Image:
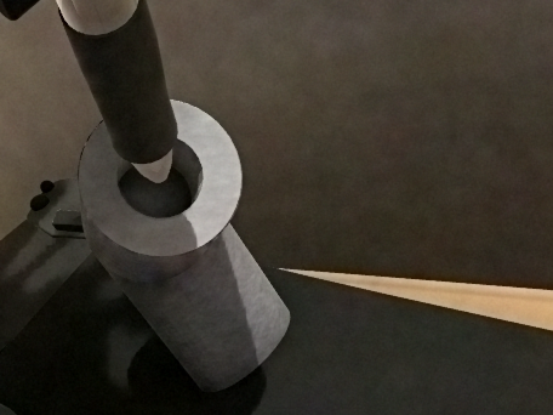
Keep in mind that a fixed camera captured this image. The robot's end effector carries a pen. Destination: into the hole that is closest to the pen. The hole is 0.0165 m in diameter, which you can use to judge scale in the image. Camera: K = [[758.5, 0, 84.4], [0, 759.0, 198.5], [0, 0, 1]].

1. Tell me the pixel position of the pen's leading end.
(158, 174)
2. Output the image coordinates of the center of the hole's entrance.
(159, 175)
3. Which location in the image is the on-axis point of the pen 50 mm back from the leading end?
(104, 25)
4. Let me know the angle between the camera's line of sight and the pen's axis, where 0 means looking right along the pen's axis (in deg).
24.1 deg
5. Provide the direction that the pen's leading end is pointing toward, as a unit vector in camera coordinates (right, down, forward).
[0.23, 0.35, 0.91]
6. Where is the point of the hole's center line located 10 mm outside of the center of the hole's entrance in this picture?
(164, 161)
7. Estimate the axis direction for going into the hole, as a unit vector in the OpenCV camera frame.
[0.02, 0.22, 0.97]
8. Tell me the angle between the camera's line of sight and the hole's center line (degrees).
15.4 deg
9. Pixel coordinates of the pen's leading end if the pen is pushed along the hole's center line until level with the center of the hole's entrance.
(157, 177)
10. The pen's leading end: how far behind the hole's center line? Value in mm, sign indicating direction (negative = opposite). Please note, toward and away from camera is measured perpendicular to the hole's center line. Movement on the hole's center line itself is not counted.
-0.4
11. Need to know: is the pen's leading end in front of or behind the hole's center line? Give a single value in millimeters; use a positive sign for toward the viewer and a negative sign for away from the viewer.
+0.4
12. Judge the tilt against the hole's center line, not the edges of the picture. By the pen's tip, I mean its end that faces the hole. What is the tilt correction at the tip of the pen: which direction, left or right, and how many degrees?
Left, 14.0°
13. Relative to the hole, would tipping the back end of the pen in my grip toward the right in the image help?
Yes
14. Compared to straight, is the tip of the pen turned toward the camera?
Yes
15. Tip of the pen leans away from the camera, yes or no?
No
